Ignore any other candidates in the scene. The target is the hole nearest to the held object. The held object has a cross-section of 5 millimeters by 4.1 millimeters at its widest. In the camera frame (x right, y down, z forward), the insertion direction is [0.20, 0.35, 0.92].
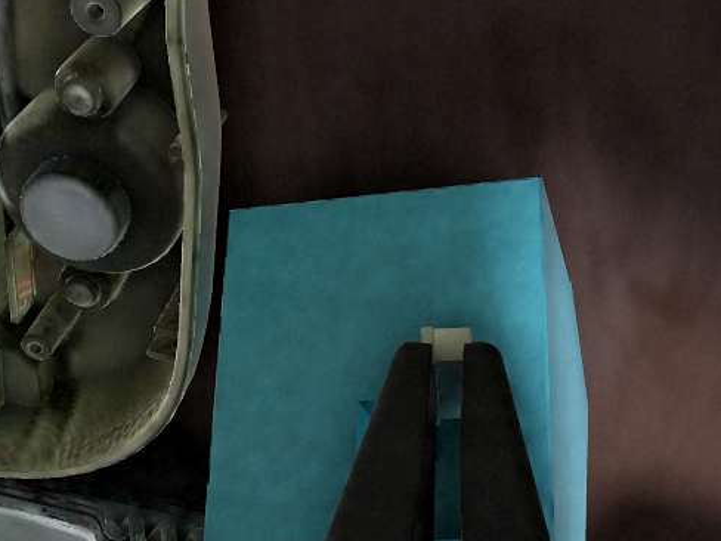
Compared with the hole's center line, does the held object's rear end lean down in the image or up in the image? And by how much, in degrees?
Up, 1.0 deg
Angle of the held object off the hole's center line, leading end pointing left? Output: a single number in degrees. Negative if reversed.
11.0
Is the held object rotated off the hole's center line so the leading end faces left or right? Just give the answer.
Left
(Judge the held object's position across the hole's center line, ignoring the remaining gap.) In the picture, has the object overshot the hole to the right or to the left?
It has overshot to the right.
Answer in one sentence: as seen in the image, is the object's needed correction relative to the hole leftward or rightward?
Its needed correction is leftward.
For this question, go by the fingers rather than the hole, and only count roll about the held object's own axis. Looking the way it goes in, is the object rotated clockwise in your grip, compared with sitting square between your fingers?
No
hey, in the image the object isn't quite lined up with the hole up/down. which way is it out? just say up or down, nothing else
up
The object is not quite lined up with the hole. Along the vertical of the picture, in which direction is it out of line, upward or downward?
Upward
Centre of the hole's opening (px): (397, 434)
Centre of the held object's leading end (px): (450, 406)
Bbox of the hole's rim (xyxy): [355, 397, 439, 474]
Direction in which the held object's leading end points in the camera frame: [0.00, 0.37, 0.93]
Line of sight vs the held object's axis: 19.7 deg
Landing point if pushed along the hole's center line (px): (454, 412)
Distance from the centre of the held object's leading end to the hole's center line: 7.0 mm
